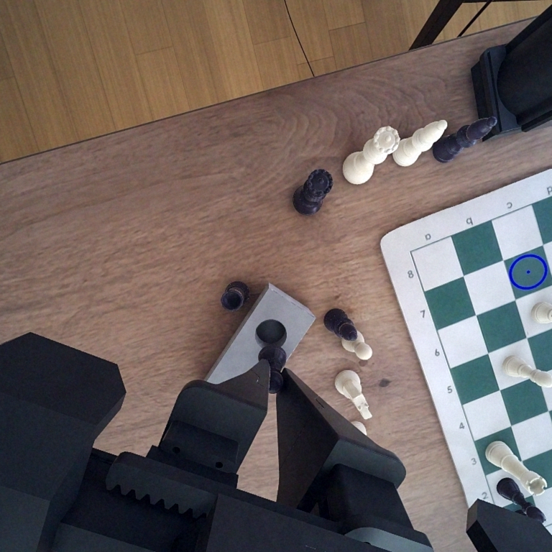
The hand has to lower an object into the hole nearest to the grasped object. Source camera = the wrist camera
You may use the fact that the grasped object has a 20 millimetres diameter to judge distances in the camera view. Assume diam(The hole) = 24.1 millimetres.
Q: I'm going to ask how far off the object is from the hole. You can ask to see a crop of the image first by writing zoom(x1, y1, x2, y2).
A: zoom(230, 280, 340, 390)
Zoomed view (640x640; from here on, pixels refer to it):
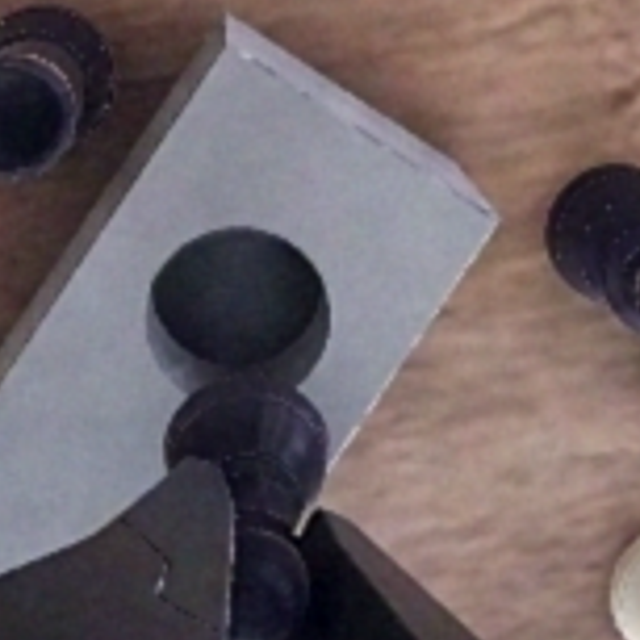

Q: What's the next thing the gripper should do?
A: Swing the object's back end 9 degrees nearer to the camera, pivoting on its leading end. Shift the object 11 mm nearer to the camera. Then push it straight in.

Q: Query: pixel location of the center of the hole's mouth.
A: (237, 318)

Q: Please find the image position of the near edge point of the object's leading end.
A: (242, 373)

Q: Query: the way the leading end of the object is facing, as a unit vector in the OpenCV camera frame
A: [-0.02, -0.24, 0.97]

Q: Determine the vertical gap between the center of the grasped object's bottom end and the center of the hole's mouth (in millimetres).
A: 15 mm

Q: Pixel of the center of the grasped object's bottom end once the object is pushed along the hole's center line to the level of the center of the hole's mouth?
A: (244, 401)

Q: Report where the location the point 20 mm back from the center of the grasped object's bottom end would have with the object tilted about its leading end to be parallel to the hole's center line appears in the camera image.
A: (251, 529)
